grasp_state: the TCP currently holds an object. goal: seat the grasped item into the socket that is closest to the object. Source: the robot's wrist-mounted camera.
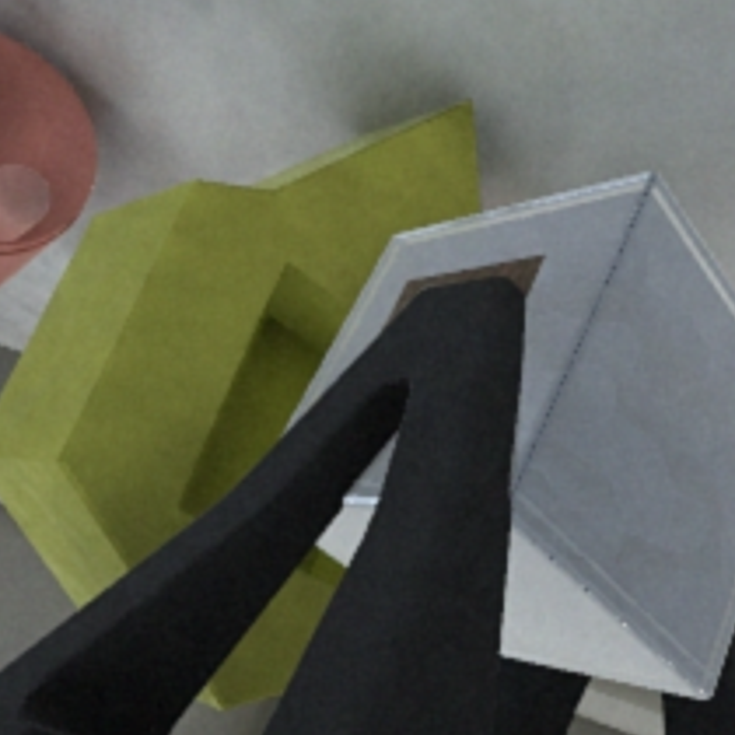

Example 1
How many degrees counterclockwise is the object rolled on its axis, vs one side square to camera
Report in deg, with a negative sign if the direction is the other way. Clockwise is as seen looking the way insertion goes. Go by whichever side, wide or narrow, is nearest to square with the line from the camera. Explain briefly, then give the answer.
Across its leading end, its midline runs from [359, 578] to [482, 329]
Square to the camera, that would run from [423, 595] to [425, 297]
So it's rolled about 33° clockwise
Answer: -33
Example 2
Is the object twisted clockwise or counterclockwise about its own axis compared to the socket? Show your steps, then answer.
Across its leading end, its midline runs from [359, 578] to [482, 329]
Matched to the socket, that would run from [372, 586] to [471, 319]
So it's rolled about 7° clockwise
Answer: Clockwise
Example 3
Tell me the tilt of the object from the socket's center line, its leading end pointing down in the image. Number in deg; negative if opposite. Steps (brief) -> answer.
Leading end at [424, 447]
30 mm back along its center line: [590, 448]
If it were straight, that would be at [592, 452]
The difference has a component of 3.5 px up in the image
At about 8.23 px/mm, that's 3.5 / 8.23 = 0.4 mm
Its tail end leans asin(0.4 / 30) = 1° that way, so its leading end points down in the image
Answer: 1
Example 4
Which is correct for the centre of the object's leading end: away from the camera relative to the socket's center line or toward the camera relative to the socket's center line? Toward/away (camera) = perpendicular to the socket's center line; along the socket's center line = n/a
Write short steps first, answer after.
Leading end at [424, 447], socket at [334, 442]
Gap along the axis ≈ 30.5 mm
Pushed straight in, it lands at [300, 444]
Its miss has a component of 34.1 px toward the camera
Scale that way ≈ 4.76 px/mm
Offset = 34.1 / 4.76 = 7.2 mm
Answer: Toward
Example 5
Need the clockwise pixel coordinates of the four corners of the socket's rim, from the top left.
[286, 259], [458, 392], [377, 608], [175, 507]
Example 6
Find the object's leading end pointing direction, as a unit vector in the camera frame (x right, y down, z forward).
[-0.68, -0.03, 0.73]
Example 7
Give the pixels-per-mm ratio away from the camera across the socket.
4.6
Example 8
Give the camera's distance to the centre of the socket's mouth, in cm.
16.6 cm
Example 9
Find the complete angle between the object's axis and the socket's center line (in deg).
1°
